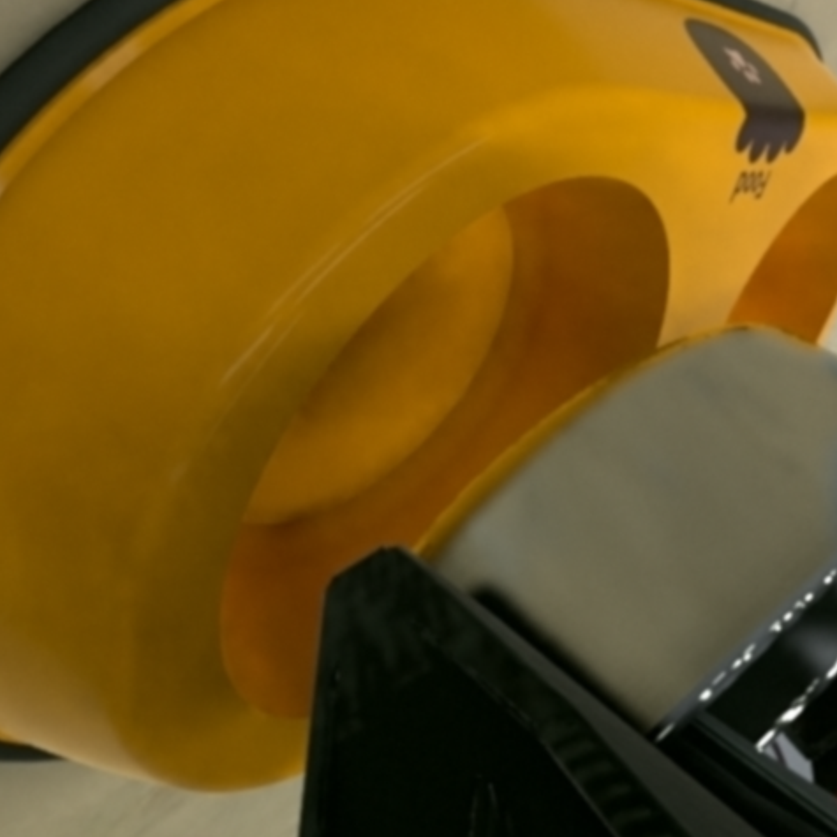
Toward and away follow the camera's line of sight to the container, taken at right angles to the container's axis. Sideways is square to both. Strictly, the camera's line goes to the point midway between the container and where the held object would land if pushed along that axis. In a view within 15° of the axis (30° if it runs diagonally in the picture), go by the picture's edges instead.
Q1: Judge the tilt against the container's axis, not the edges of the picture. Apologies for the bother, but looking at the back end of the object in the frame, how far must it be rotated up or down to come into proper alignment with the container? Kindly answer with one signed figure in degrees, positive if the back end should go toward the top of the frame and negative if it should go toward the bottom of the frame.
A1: +14°
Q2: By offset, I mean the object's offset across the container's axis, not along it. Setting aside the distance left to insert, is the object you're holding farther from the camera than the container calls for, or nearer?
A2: Nearer
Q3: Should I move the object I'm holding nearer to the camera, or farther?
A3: I should move it farther.
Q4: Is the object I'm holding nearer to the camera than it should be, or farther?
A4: It's nearer than it should be.
